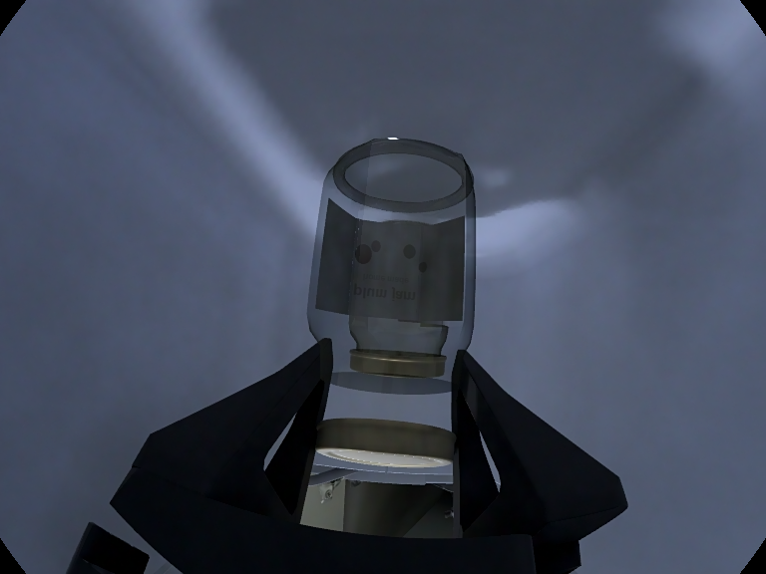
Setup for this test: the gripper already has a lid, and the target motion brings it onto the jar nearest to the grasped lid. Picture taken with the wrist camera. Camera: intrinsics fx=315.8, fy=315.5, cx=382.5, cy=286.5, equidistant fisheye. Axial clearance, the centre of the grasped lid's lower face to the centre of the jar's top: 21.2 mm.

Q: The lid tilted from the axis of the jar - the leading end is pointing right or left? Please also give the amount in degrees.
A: Right, 1°

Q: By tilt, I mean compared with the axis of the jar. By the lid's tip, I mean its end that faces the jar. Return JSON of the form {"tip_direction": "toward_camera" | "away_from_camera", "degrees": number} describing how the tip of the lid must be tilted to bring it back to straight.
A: {"tip_direction": "toward_camera", "degrees": 28}

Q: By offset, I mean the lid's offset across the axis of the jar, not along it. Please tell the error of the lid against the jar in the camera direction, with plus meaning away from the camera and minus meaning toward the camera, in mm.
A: +14.0 mm
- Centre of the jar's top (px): (389, 381)
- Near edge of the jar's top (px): (388, 393)
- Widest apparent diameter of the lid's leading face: 139 px
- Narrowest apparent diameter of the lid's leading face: 25 px
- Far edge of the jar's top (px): (390, 373)
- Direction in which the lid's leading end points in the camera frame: [0.09, -0.79, 0.60]
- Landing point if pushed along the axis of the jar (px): (391, 375)
